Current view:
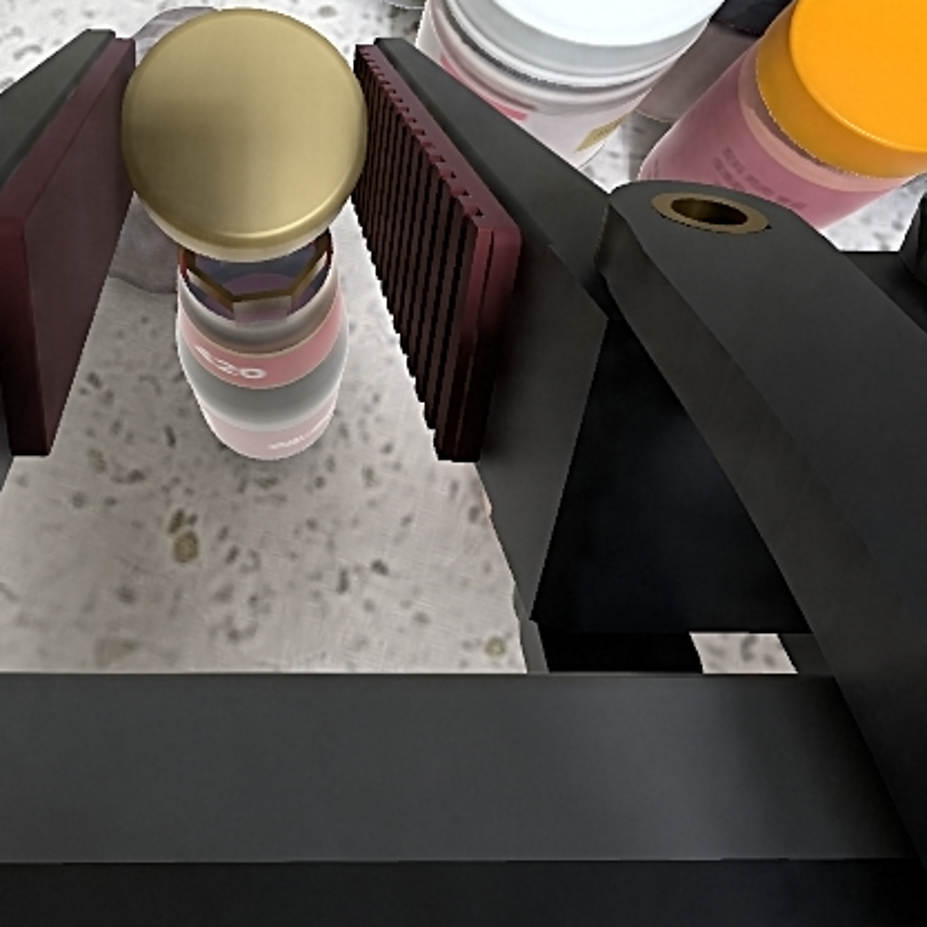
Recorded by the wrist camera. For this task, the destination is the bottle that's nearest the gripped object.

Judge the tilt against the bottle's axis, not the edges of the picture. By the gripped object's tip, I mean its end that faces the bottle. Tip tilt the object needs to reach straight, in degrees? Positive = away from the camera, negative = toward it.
-10°
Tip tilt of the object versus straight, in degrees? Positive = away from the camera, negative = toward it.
+10°
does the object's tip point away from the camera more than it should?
yes
